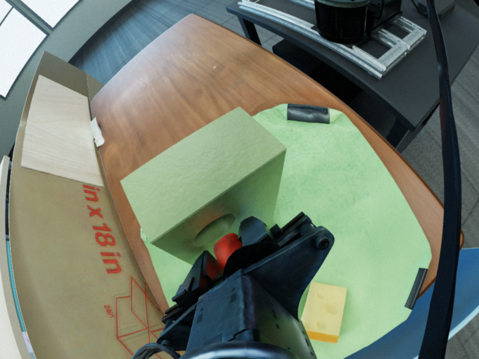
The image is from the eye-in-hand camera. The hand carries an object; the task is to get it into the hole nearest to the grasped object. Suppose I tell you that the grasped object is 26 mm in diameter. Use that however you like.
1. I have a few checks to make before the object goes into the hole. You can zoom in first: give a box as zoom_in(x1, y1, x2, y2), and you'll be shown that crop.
zoom_in(180, 190, 280, 290)
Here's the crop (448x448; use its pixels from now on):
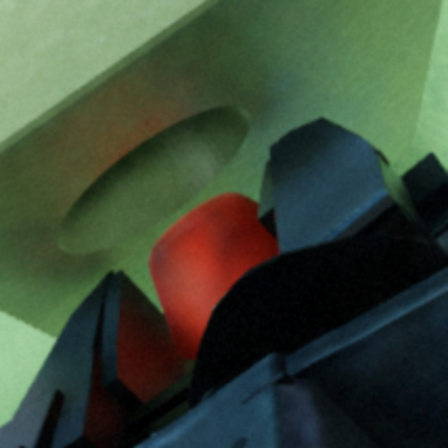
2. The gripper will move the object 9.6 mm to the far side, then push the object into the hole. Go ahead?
Not yet. That move goes the wrong way. Tilt the object's tail end 14 deg to the near side, pivoting on its leading end. Shift the object 9.6 mm to the near side. Then guide it straight in.
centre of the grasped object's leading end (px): [184, 215]
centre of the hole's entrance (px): [156, 183]
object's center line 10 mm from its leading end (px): [227, 269]
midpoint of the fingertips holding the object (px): [239, 259]
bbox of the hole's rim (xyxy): [57, 106, 249, 254]
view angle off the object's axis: 87 deg
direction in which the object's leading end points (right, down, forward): [-0.62, -0.76, 0.20]
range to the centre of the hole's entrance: 13.7 cm
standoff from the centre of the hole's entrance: 3.1 mm
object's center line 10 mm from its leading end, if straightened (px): [224, 269]
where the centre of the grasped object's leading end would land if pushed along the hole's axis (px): [171, 199]
